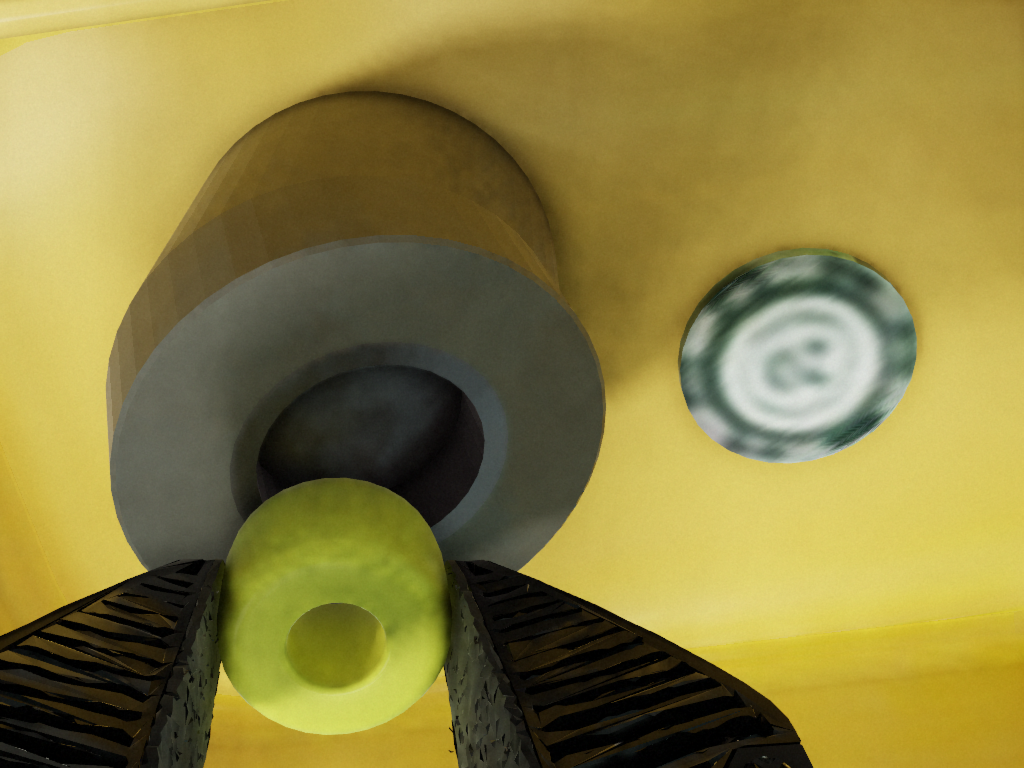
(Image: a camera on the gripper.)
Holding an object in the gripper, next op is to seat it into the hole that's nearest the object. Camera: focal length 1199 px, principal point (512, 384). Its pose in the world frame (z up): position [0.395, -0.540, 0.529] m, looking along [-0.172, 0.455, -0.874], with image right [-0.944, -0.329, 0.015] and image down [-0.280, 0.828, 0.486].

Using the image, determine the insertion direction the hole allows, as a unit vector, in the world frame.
[0.30, 0.00, -0.95]
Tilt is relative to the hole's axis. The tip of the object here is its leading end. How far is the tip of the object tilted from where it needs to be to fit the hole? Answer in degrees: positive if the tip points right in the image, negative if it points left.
+7°
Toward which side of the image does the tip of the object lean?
Right
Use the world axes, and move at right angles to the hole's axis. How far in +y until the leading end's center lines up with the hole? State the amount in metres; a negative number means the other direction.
-0.013
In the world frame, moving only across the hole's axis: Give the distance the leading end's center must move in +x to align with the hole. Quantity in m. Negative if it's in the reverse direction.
-0.003
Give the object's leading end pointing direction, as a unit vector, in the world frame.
[0.08, 0.15, -0.98]
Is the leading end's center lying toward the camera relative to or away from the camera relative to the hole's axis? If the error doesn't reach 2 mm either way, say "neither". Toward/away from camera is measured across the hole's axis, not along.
away
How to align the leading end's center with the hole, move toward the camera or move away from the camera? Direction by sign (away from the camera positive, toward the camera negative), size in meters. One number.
-0.010
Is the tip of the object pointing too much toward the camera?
No
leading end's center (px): (335, 563)
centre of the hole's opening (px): (373, 462)
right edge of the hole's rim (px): (483, 428)
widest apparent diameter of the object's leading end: 205 px
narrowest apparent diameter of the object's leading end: 176 px
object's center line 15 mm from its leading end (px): (336, 628)
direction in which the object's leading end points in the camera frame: [-0.14, -0.37, 0.92]
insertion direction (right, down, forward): [-0.30, -0.55, 0.78]
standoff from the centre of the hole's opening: 0.006 m
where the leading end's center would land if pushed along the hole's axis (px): (327, 536)
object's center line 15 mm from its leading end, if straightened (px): (357, 646)
